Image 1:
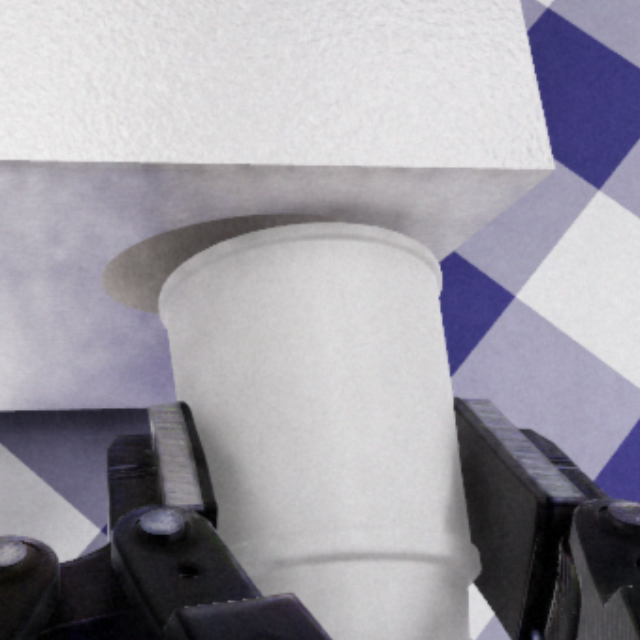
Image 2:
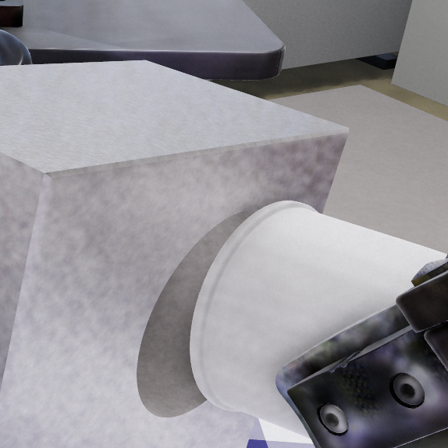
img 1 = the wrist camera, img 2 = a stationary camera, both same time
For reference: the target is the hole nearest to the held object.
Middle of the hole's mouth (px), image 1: (242, 271)
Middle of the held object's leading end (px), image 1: (296, 293)
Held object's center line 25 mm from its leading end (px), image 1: (314, 433)
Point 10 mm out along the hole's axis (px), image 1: (249, 327)
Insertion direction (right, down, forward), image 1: [-0.06, -0.96, 0.28]
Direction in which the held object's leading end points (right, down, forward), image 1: [-0.02, -0.91, 0.42]
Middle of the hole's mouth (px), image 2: (214, 315)
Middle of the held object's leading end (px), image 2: (261, 305)
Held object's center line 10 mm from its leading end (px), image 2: (305, 321)
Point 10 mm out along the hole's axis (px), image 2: (256, 338)
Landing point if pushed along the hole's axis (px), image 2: (240, 294)
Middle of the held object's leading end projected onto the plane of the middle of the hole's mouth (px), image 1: (293, 264)
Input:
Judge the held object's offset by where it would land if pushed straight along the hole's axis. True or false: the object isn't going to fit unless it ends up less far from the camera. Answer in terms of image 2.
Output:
True
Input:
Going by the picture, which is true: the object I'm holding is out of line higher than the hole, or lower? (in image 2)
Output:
higher
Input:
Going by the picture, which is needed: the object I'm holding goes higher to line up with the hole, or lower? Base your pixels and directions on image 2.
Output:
lower
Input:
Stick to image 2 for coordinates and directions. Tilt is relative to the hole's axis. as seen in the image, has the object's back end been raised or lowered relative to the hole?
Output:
it's been raised.
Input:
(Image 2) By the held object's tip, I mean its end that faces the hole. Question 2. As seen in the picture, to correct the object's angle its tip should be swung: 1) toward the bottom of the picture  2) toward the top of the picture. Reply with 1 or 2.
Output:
2
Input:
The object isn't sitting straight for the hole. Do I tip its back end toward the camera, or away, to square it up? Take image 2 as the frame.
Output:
Away
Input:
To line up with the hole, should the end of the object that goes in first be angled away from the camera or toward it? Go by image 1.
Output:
toward
